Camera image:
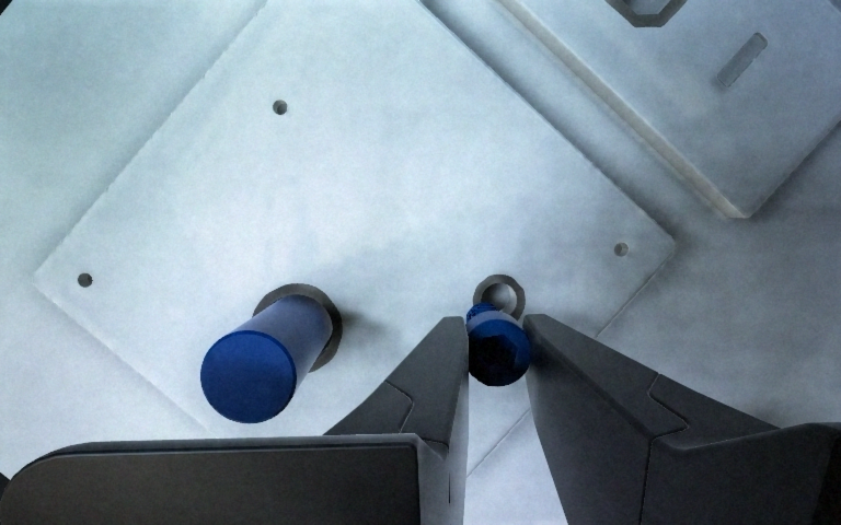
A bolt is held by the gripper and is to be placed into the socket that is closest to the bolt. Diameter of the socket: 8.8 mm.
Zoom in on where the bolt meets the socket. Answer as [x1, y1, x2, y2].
[420, 250, 540, 370]
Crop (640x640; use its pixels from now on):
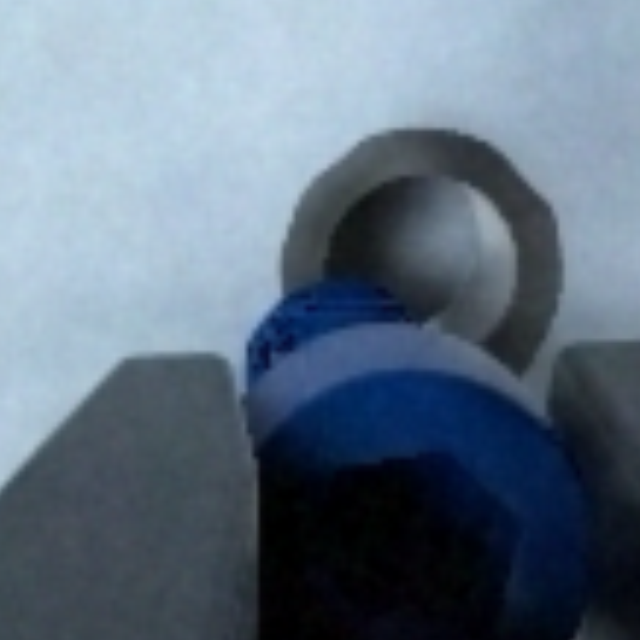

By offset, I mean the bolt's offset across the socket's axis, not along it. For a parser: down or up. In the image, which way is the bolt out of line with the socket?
down

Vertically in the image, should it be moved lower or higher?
Higher

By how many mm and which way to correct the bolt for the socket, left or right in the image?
4.3 mm right

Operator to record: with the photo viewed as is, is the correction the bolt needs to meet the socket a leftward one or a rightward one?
Rightward

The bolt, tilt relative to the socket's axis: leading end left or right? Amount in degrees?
right, 2.7°

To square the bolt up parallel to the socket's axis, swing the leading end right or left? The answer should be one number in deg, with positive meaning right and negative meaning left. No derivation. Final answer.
-2.7

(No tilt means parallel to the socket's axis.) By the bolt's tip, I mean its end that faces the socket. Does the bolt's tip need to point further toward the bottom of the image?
Yes

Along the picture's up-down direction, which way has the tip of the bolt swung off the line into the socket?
Upward
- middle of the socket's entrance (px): [422, 271]
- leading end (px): [337, 369]
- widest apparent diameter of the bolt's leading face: 191 px
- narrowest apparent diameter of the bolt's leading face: 184 px
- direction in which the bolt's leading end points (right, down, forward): [0.02, -0.12, 0.99]
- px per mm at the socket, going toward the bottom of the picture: 22.0

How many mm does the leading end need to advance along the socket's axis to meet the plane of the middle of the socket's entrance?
Hard to tell from nearly end-on: probably 0 to 14 mm. A look from the side would help.
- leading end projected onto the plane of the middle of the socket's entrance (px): [325, 353]
